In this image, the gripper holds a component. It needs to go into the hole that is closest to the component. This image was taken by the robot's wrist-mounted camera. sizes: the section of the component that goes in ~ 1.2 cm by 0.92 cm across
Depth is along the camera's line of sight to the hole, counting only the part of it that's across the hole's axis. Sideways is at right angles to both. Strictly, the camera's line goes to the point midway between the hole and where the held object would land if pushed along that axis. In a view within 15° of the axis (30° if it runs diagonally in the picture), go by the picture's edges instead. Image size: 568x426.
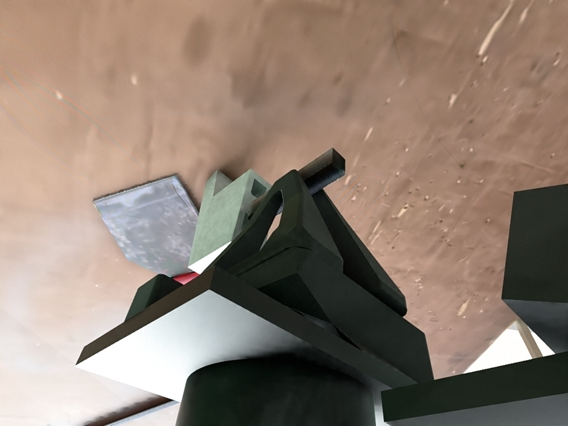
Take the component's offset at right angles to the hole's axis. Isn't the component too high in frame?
Yes

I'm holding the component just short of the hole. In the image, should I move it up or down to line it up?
down

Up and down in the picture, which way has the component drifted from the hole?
Up

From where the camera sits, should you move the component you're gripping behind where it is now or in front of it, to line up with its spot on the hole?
In front

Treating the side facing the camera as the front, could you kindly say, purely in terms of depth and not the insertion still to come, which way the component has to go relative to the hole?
Toward the front
